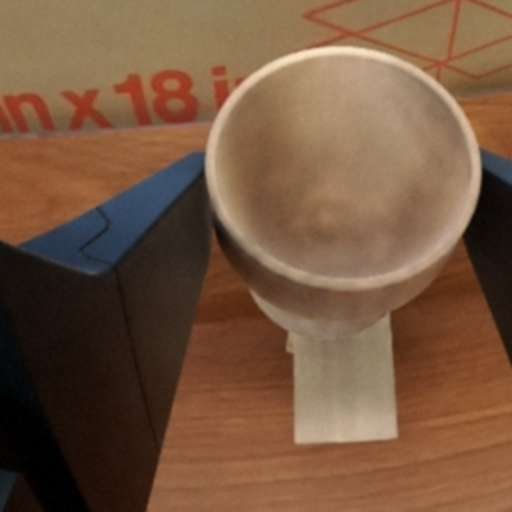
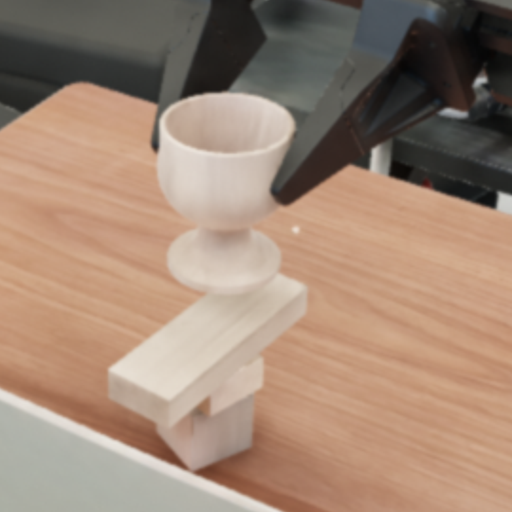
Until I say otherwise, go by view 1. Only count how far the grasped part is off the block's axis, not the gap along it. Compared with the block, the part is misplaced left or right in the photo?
Left
